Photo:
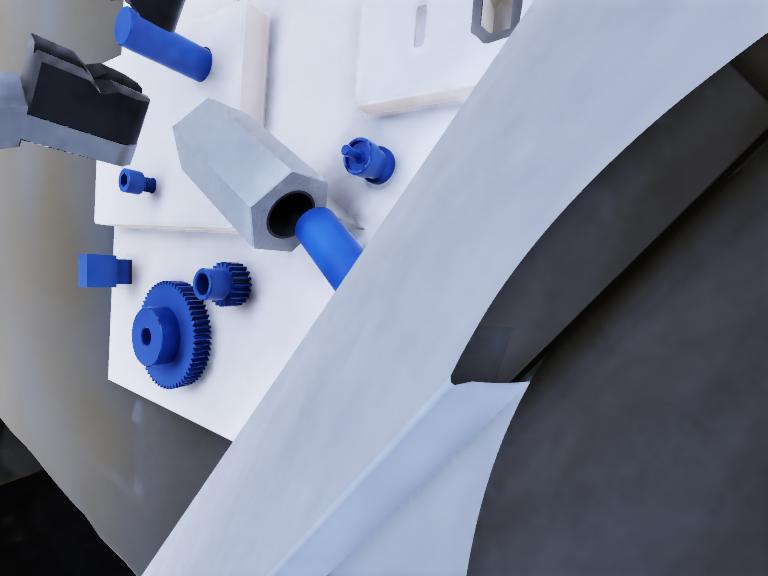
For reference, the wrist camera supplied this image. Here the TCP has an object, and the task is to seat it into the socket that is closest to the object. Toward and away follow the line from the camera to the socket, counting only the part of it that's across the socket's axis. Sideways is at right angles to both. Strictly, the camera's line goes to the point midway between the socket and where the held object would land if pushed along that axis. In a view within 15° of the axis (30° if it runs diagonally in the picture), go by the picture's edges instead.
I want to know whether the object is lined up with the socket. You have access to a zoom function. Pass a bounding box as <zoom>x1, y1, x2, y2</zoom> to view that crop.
<zoom>220, 160, 370, 310</zoom>
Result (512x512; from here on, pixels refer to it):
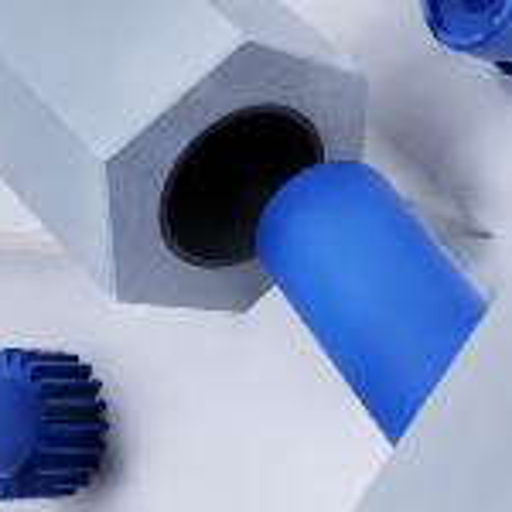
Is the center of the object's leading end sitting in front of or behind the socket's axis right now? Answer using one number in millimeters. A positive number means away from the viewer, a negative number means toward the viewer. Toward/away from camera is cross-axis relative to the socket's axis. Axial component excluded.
6.4
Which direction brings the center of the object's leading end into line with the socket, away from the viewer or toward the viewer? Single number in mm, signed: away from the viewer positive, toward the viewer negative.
-6.4
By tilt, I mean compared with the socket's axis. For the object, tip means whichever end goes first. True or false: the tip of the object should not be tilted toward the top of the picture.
True
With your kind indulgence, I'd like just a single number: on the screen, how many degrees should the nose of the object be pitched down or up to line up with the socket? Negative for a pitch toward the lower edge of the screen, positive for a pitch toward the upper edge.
-7°
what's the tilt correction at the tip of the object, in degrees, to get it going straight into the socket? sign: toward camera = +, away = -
+7°
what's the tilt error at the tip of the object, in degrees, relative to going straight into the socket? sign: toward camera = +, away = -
-7°
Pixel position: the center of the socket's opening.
(245, 189)
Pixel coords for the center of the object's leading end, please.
(323, 220)
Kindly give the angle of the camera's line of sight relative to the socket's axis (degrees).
48
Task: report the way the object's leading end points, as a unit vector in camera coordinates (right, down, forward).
[-0.54, -0.66, 0.53]
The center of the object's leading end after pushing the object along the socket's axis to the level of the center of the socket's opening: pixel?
(299, 197)
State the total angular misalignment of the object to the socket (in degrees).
10
